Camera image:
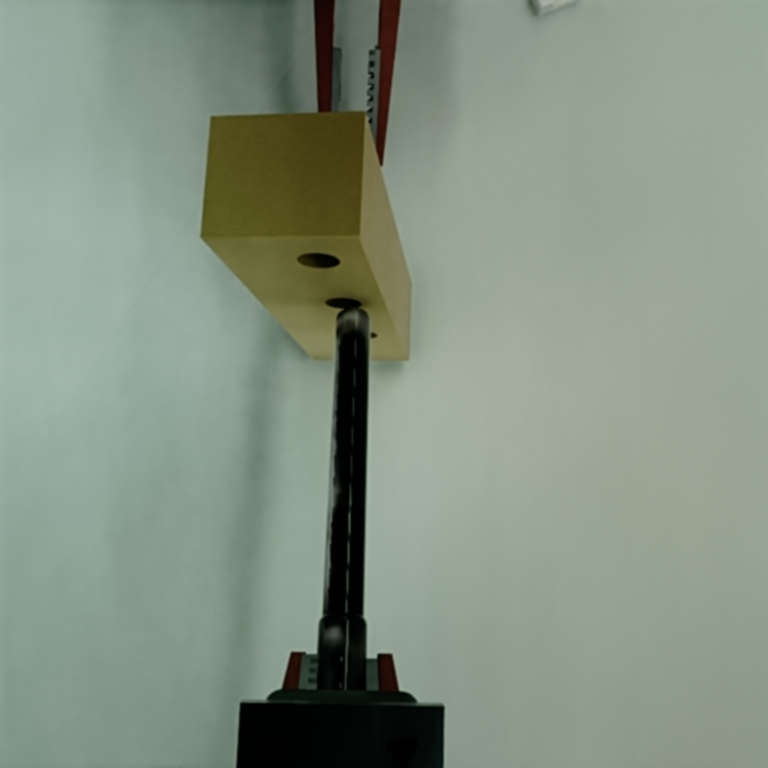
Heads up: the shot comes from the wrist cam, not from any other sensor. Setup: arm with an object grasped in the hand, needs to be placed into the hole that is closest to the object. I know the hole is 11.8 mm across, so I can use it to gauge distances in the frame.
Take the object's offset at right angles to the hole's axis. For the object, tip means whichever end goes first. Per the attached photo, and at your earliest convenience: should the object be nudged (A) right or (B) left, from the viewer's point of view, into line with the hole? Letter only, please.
B
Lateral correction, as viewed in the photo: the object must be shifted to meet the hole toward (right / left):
Left
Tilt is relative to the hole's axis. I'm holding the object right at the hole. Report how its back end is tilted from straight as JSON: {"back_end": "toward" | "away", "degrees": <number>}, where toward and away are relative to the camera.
{"back_end": "toward", "degrees": 19}
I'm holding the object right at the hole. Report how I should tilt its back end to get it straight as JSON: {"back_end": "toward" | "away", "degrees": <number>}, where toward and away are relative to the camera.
{"back_end": "away", "degrees": 19}
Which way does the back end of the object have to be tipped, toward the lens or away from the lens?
Away from the lens
